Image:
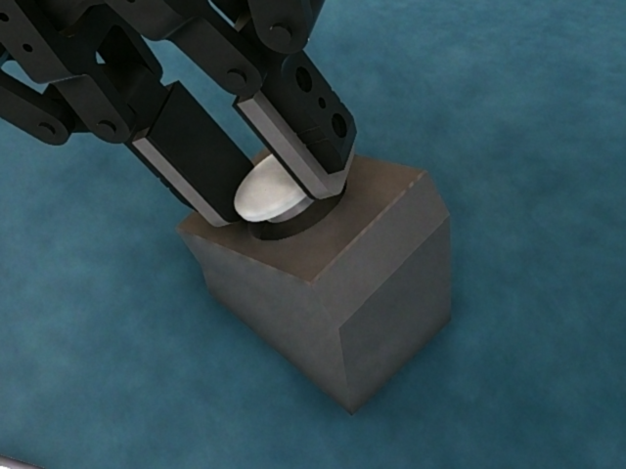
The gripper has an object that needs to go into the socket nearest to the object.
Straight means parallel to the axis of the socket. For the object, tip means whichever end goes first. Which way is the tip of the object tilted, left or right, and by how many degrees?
Right, 5 degrees

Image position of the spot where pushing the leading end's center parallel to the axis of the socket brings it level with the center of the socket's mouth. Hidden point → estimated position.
(296, 202)

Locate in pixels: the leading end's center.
(293, 197)

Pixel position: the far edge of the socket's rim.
(283, 180)

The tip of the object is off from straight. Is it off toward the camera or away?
toward

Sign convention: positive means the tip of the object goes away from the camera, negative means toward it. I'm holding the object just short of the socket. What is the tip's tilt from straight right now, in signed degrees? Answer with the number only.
-2

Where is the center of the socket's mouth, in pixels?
(296, 202)

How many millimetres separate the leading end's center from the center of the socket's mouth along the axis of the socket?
1.7 mm

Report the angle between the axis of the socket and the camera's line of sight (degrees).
61°
